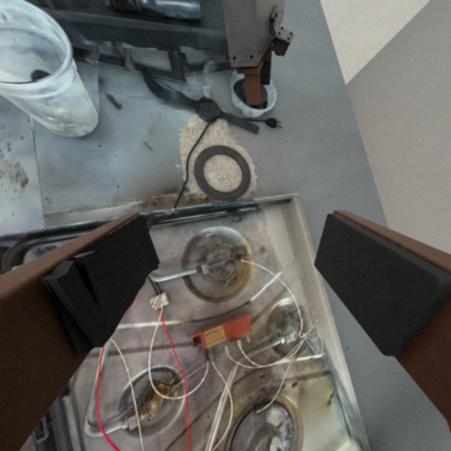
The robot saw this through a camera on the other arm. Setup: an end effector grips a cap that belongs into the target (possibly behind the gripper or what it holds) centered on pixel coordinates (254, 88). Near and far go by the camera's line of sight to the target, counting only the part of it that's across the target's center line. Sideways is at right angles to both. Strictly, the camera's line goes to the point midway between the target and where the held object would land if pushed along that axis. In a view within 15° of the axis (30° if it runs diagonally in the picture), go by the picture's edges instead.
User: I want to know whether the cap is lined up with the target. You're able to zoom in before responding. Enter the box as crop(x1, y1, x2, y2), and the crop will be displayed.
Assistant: crop(200, 30, 310, 140)
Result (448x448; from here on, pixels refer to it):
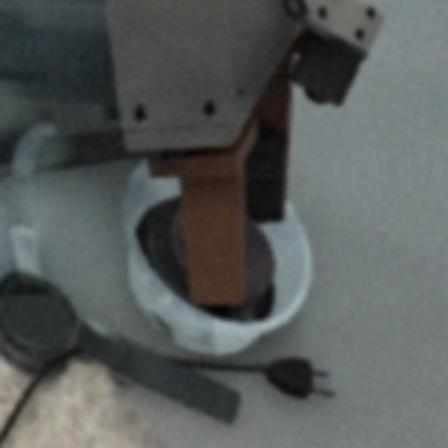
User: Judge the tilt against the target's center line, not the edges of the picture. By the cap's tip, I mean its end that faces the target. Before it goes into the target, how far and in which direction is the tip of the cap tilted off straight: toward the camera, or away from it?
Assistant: 4° toward the camera
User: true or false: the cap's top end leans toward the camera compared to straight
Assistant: false
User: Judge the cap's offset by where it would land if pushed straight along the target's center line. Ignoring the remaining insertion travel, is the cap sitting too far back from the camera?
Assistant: No.
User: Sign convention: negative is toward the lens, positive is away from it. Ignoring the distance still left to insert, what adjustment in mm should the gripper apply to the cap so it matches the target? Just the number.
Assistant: 27.8
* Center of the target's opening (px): (221, 236)
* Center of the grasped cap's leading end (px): (222, 254)
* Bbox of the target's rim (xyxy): [132, 151, 304, 323]
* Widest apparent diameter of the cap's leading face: 116 px
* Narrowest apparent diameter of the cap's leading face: 77 px
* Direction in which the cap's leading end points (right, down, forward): [-0.28, 0.19, 0.94]
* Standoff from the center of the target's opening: 0.0127 m
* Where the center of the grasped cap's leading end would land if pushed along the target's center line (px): (212, 277)
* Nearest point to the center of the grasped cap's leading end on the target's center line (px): (232, 213)
